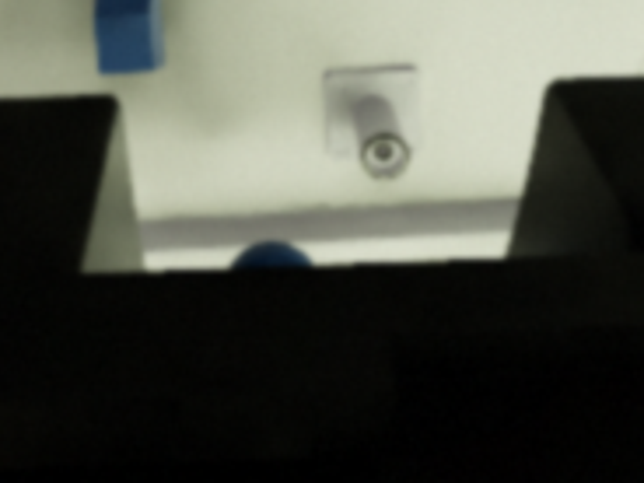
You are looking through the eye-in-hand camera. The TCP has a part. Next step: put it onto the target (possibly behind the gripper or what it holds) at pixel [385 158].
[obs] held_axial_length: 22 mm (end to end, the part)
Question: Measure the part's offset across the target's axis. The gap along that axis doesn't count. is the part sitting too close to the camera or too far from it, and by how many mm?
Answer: too far from the camera, 3.7 mm
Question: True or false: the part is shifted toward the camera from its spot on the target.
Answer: False
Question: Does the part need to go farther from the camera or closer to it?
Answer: Closer to the camera, by 3.7 mm.
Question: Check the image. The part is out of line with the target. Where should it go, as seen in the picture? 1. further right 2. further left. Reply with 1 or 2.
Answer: 1
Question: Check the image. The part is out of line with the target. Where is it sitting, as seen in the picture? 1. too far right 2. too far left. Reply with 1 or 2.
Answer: 2
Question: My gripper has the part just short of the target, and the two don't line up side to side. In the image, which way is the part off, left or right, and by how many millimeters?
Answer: Left, 21.3 mm
